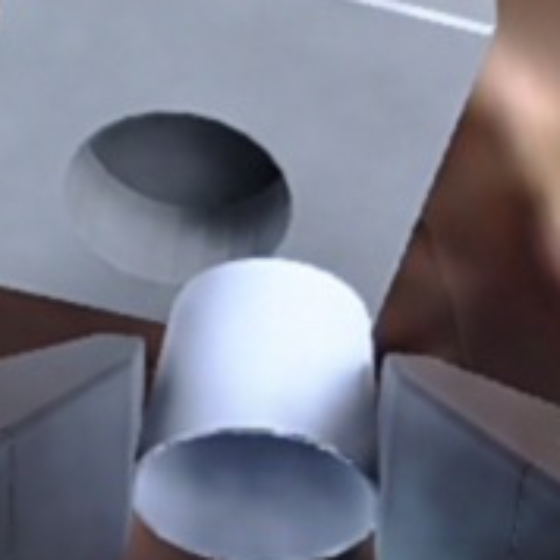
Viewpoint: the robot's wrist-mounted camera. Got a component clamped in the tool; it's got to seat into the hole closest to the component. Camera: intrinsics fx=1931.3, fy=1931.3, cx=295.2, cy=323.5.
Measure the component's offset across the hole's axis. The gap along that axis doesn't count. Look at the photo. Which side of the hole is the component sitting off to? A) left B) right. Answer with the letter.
B
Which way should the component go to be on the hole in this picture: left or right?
left
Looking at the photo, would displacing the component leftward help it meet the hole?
Yes
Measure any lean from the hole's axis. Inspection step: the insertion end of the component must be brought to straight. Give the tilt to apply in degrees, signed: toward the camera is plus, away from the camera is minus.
-8°
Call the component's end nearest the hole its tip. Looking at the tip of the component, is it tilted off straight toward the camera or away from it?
Toward
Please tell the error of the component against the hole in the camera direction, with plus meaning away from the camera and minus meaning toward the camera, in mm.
+0.7 mm
